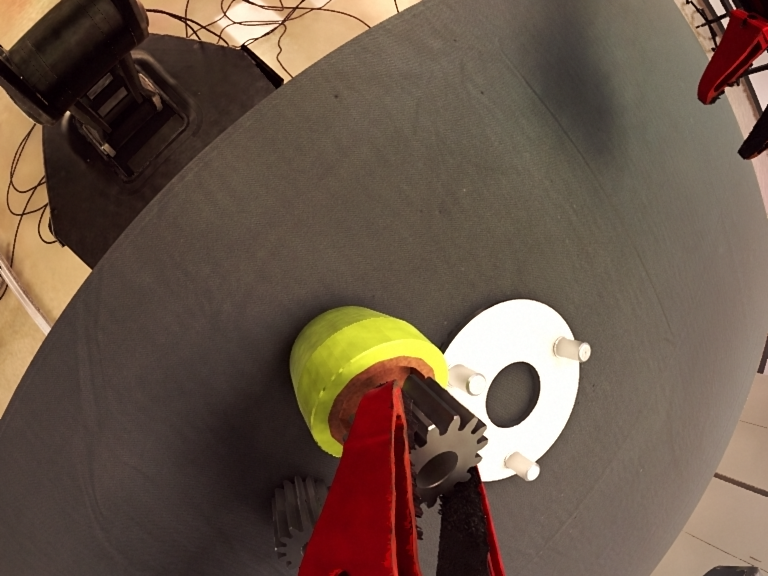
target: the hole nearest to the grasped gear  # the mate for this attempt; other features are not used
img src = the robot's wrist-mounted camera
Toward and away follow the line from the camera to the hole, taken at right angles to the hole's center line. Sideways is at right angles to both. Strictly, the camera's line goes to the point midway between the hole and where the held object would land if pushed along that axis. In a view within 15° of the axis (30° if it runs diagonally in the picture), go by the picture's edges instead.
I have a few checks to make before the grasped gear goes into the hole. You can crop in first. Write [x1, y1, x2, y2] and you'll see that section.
[230, 250, 520, 540]
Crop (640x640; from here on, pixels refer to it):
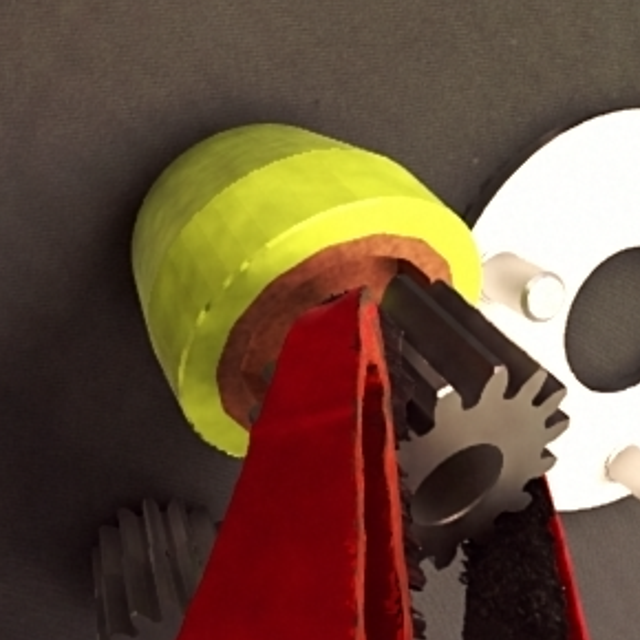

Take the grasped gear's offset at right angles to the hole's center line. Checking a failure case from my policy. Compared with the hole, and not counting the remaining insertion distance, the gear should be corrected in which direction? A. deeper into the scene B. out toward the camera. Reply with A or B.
A

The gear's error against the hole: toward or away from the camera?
Toward

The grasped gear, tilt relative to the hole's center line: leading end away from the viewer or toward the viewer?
away
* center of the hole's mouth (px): (343, 345)
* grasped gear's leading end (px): (369, 384)
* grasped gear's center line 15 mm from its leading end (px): (419, 442)
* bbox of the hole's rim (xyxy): [241, 255, 434, 422]
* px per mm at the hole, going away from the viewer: 3.1
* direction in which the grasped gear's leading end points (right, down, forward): [-0.47, -0.32, 0.83]
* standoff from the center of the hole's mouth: 23.9 mm
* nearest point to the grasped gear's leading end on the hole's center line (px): (406, 427)
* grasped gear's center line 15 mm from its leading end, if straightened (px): (418, 448)
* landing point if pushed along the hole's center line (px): (304, 297)
